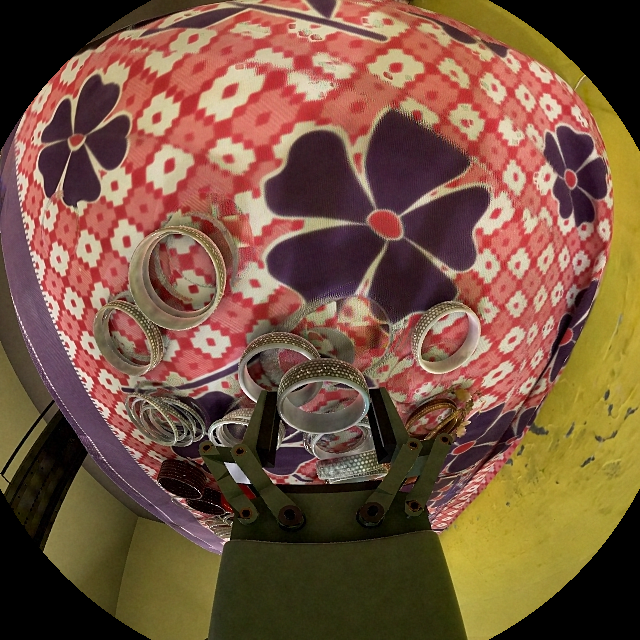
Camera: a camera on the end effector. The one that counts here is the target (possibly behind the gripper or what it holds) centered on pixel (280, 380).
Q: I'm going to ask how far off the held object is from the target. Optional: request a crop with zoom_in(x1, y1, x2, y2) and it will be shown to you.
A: zoom_in(200, 280, 450, 530)
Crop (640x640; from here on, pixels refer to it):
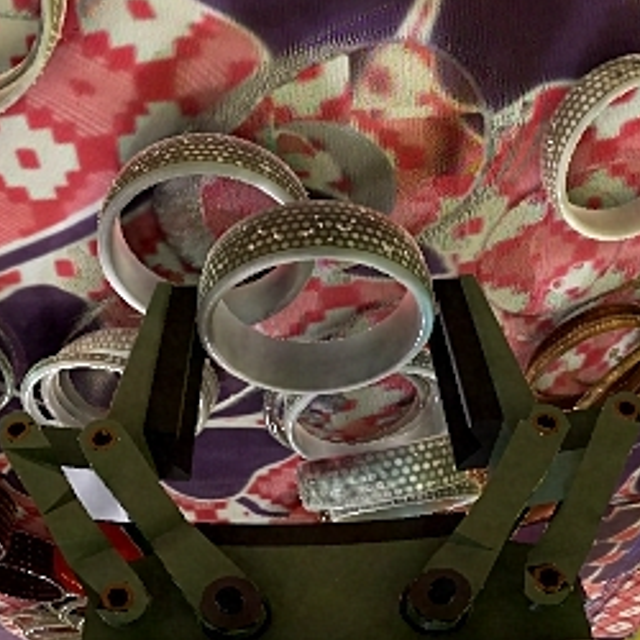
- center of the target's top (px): x=205, y=257
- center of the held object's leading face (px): x=314, y=282
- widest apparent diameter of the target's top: 219 px
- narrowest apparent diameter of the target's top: 168 px
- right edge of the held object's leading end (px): x=424, y=280
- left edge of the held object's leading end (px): x=202, y=280
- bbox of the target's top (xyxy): [96, 163, 314, 333]
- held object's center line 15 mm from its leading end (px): x=315, y=322
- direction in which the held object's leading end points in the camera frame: [-0.02, -0.52, 0.85]
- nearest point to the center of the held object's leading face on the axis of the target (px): x=204, y=270
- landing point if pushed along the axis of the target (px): x=312, y=269
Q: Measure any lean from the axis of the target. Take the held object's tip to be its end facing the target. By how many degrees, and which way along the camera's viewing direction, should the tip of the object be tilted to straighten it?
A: 6° away from the camera
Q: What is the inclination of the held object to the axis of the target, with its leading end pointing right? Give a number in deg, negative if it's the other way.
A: 3
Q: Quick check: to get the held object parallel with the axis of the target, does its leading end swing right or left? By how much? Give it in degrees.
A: left, 3°
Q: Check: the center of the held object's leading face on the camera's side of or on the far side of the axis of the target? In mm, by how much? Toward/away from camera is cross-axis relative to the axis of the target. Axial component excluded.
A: far side, 5.9 mm
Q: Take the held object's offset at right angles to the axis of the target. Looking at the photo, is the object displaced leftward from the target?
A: No
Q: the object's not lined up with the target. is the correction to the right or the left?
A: to the left
